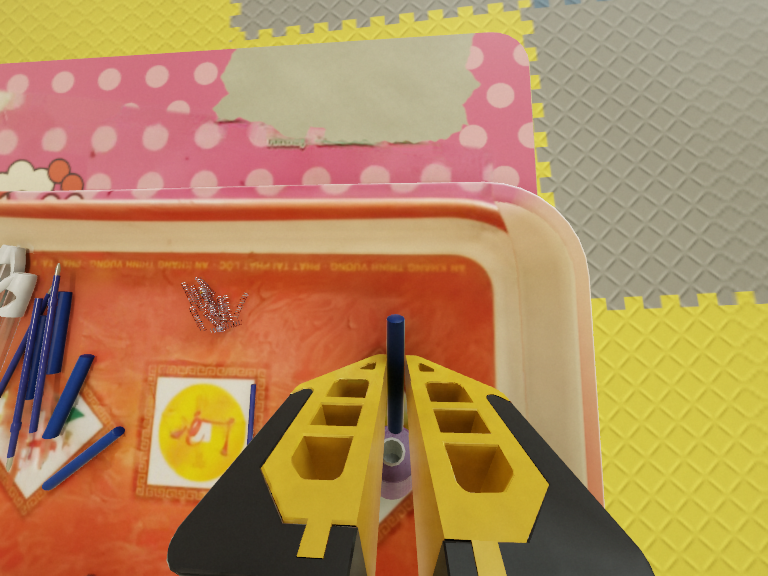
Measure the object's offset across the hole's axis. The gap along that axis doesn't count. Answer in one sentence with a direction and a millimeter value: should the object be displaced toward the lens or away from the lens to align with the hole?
It should be displaced 2.5 mm toward the lens.
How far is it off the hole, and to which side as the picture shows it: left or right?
1.5 mm to the right
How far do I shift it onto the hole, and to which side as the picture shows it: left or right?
1.5 mm to the left
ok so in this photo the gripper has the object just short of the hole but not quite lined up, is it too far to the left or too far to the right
too far to the right
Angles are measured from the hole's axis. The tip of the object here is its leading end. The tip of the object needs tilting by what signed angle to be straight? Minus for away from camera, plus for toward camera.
-5.1°
